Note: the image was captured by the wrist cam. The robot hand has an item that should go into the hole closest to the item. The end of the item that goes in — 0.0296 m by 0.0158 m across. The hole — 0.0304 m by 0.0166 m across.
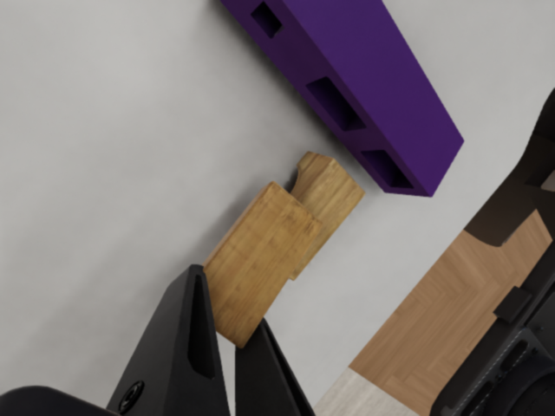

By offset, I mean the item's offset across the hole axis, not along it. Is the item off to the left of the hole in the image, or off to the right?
It's off to the right.

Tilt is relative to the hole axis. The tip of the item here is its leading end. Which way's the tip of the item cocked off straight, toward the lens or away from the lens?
Away

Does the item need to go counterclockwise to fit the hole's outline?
No

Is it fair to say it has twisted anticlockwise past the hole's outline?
Yes

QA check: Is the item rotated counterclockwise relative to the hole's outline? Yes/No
Yes

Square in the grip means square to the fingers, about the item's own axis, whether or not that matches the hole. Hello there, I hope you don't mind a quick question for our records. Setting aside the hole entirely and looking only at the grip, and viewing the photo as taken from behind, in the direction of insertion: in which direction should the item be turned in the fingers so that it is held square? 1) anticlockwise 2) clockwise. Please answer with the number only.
2

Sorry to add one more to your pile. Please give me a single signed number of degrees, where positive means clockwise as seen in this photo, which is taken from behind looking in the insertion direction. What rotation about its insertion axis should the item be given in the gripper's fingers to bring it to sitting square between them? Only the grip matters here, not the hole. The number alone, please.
16

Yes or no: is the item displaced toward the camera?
No
